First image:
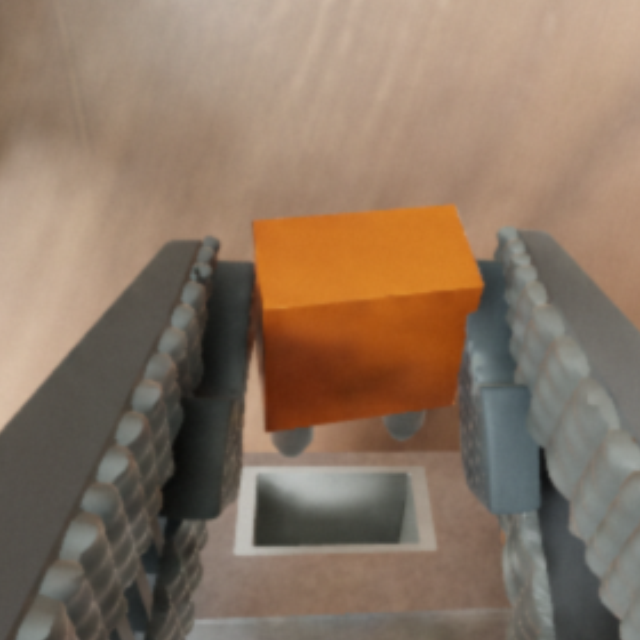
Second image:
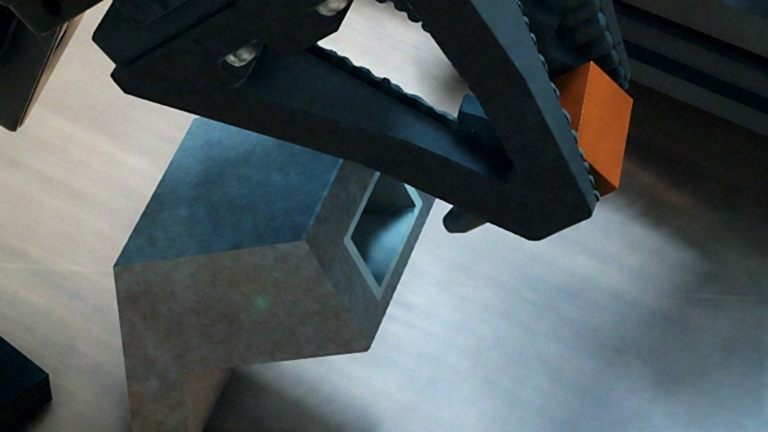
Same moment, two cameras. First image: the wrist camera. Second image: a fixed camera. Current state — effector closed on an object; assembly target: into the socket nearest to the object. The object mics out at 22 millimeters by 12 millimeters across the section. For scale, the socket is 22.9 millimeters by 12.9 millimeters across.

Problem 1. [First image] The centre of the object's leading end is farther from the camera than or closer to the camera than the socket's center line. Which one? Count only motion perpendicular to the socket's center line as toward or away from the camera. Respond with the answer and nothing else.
Closer
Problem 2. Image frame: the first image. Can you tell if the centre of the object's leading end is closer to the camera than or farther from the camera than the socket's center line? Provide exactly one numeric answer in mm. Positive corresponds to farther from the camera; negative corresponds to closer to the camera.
-3.7
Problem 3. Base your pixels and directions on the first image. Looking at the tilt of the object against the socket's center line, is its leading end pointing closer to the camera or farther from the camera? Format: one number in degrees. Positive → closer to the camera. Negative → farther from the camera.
-15.9
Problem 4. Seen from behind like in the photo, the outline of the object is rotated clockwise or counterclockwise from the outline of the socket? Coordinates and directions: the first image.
counterclockwise
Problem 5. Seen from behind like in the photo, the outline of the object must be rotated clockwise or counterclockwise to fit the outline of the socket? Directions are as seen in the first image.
clockwise
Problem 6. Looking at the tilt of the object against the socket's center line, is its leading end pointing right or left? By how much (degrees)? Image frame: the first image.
0.5° right
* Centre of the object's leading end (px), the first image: (347, 437)
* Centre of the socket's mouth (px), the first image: (336, 507)
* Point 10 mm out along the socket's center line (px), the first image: (342, 455)
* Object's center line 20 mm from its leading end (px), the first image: (356, 345)
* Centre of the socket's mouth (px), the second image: (384, 221)
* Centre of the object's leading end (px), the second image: (454, 195)
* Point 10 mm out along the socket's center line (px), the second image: (430, 215)
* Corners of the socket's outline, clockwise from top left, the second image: (388, 155), (416, 206), (379, 288), (350, 237)
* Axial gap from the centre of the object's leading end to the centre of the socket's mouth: 16.9 mm
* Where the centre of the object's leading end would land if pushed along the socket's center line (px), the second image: (375, 206)
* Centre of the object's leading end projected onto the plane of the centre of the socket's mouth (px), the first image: (336, 528)
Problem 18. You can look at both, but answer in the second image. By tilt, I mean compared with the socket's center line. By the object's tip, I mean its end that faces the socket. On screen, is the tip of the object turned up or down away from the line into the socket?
down
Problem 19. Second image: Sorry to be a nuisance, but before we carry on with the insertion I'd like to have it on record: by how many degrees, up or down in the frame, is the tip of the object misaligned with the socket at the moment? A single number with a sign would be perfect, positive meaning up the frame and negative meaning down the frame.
-13.8°
